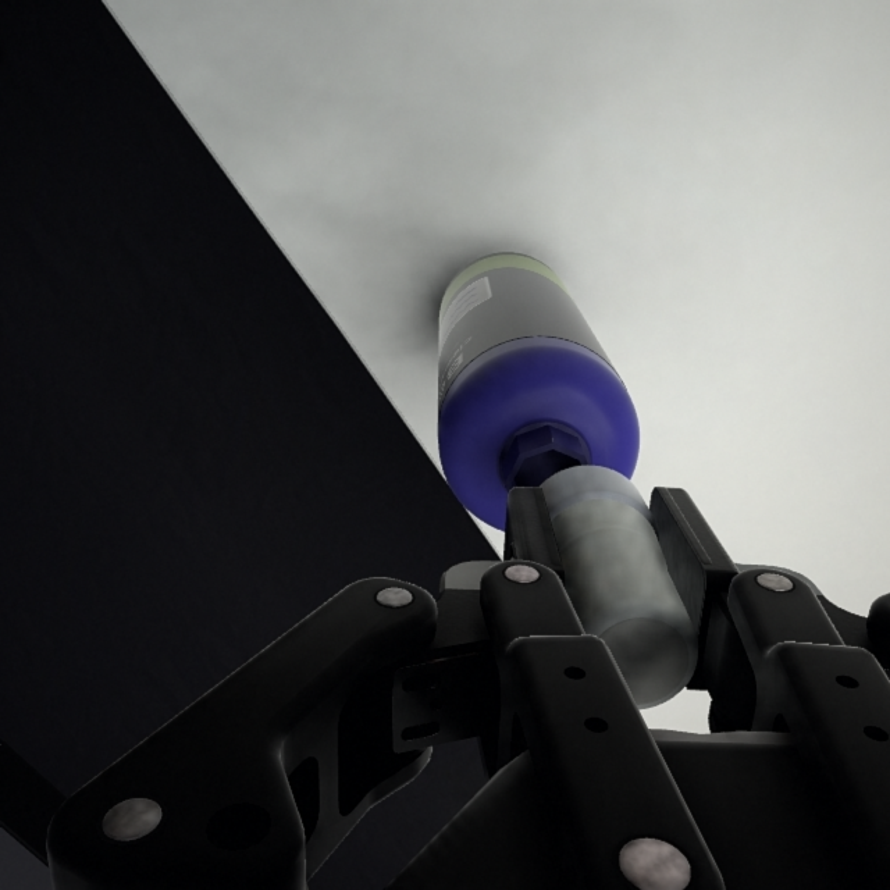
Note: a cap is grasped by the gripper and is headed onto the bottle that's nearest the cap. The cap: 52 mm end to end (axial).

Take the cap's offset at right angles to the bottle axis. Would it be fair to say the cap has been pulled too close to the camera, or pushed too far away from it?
pushed
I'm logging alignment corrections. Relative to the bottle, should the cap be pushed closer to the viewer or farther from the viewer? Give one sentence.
It should be pushed closer to the viewer.
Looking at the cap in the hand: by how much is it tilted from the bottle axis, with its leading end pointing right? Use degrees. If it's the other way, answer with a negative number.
-1.2
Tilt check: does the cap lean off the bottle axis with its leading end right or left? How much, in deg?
1.2° left
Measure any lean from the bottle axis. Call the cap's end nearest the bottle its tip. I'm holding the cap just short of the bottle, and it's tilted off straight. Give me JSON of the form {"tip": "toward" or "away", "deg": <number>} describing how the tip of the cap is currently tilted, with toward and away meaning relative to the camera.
{"tip": "away", "deg": 3.2}
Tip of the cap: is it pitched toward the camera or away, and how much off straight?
Away, 3.2°
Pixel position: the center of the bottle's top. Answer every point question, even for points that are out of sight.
[549, 484]
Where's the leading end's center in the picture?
[584, 521]
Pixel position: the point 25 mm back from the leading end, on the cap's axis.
[606, 579]
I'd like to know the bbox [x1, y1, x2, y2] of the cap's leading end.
[523, 464, 646, 576]
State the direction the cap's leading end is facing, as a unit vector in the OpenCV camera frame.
[0.00, -0.32, 0.95]
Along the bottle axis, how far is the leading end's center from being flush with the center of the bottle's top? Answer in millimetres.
15.4 mm
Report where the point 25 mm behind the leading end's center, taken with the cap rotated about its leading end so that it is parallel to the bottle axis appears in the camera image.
[605, 586]
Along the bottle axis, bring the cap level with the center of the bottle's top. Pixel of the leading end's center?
[574, 489]
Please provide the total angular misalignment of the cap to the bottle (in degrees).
3.4
